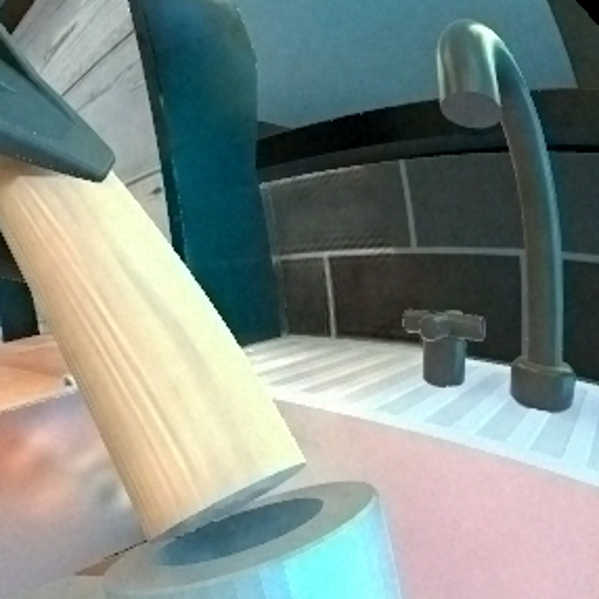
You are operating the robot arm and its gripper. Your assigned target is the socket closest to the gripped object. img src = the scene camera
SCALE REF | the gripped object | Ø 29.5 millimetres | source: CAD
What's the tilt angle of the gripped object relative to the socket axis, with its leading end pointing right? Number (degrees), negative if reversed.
8

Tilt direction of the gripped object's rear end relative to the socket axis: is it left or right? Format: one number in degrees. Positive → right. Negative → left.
-8

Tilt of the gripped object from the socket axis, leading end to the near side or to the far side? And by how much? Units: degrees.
Near side, 14°

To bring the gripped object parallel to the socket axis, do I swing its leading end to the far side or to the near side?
Far side

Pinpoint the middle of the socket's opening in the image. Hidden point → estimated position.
[237, 529]

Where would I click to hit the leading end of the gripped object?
[229, 506]

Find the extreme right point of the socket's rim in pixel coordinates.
[321, 499]

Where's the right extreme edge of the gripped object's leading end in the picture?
[306, 465]

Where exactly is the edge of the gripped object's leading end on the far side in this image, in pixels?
[233, 511]

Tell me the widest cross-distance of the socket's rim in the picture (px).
181 px

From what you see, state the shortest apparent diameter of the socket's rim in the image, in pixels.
38 px

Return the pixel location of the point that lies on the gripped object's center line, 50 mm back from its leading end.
[107, 282]

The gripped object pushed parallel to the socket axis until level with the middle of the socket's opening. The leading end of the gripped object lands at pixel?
[237, 529]

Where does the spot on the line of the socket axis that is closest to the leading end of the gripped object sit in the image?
[229, 506]

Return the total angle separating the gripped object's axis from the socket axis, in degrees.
16°
